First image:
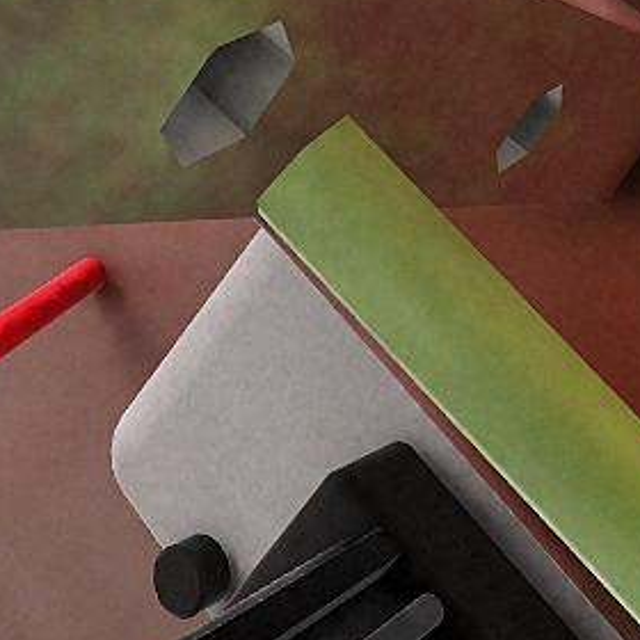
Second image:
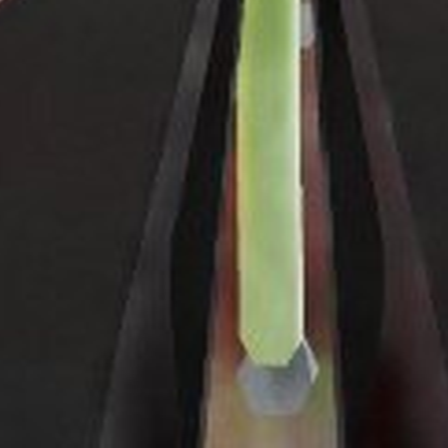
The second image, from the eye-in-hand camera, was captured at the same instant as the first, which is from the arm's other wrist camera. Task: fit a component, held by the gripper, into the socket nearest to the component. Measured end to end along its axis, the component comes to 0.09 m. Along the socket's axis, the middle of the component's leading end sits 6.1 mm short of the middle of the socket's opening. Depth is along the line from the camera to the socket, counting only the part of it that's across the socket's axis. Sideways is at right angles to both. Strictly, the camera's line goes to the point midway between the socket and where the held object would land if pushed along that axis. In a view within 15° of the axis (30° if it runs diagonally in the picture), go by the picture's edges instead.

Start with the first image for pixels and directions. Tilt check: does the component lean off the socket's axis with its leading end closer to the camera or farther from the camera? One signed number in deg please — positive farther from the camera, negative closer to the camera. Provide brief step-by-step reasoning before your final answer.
If it were straight, the component would be seen about 67° from end-on
It's seen about 82° from end-on
Its back end leans 82 - 67 = 15° farther from the camera, so its leading end points closer to the camera
Answer: -15
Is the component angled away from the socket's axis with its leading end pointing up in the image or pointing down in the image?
up
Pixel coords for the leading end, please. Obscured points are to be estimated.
x=301, y=163
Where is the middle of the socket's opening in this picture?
x=231, y=94
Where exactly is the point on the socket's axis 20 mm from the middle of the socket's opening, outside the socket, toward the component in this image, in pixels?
x=485, y=333
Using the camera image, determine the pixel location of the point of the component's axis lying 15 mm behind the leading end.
x=489, y=372
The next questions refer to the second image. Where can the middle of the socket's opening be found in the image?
x=277, y=371
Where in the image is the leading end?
x=271, y=338
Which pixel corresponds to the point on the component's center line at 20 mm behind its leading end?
x=273, y=198
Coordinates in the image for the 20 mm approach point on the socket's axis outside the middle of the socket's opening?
x=251, y=267
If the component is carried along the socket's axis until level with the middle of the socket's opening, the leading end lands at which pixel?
x=279, y=369
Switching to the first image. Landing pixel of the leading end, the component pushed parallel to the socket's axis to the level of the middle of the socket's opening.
x=231, y=97
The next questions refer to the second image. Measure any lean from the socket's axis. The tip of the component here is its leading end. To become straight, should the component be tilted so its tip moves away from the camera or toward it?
It should be tilted so its tip moves away from the camera.
